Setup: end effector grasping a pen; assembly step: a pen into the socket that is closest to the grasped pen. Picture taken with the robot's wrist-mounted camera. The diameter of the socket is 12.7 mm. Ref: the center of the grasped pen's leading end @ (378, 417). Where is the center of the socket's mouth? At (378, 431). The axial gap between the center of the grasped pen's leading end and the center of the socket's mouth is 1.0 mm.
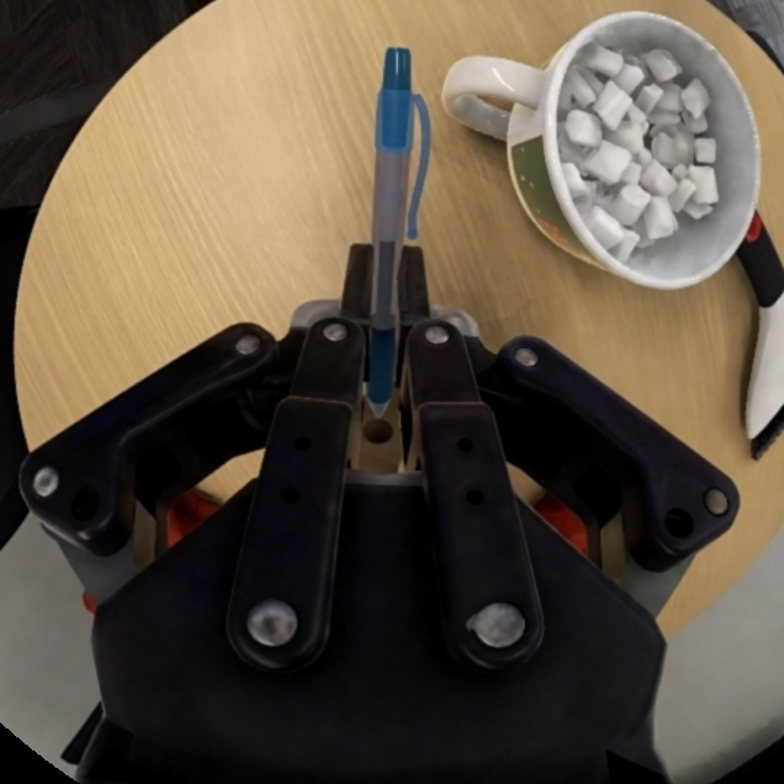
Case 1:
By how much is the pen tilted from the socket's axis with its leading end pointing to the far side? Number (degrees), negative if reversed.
0
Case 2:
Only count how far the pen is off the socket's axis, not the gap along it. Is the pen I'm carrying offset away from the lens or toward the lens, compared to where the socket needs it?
It's offset away from the lens.
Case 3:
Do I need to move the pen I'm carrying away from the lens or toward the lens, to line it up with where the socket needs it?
I need to move it toward the lens.
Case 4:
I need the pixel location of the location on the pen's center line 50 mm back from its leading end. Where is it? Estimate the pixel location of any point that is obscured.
(382, 326)
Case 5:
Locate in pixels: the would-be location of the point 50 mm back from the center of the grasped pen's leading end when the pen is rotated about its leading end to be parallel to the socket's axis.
(383, 326)
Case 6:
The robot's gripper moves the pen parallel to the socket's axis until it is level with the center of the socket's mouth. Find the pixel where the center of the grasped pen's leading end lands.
(378, 418)
